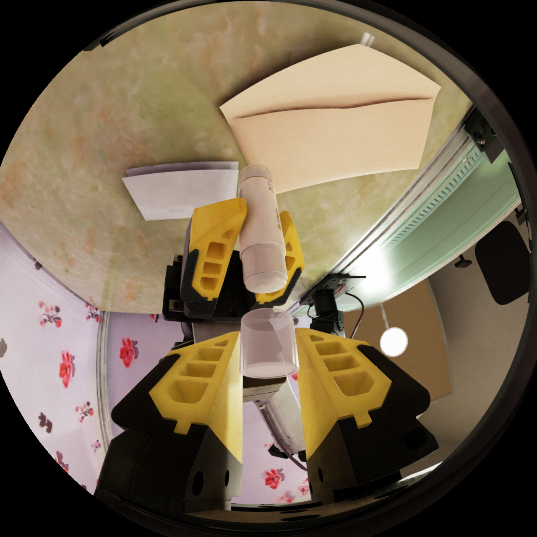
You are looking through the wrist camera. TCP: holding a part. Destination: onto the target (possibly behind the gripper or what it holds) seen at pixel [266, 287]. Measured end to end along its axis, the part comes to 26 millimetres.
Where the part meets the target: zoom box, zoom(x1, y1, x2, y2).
zoom(180, 210, 350, 380)
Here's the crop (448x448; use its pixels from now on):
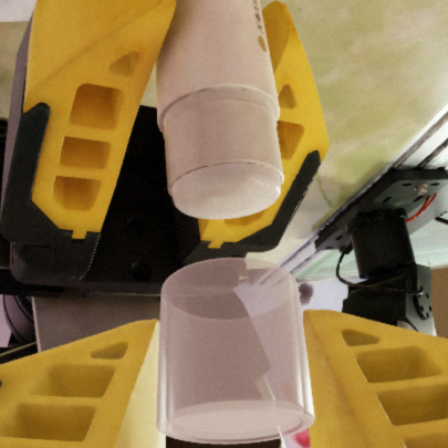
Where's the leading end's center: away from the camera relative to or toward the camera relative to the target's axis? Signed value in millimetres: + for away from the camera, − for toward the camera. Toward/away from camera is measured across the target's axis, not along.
+4
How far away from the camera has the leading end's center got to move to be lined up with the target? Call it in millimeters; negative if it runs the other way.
-4
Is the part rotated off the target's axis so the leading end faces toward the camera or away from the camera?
away
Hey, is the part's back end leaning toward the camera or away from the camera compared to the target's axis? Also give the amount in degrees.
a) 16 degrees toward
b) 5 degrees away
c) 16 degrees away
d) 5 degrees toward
a
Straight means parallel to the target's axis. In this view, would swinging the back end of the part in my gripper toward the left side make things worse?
Yes
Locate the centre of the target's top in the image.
[229, 204]
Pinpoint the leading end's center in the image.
[229, 292]
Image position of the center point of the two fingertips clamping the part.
[232, 337]
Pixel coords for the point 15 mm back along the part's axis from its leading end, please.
[233, 367]
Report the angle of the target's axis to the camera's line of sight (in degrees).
68 degrees
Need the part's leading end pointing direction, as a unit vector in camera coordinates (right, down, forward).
[-0.04, -0.73, 0.69]
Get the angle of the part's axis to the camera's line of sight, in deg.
62 degrees
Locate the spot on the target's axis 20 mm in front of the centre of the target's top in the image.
[242, 308]
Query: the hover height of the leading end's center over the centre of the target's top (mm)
16 mm
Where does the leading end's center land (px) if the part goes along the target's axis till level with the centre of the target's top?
[219, 213]
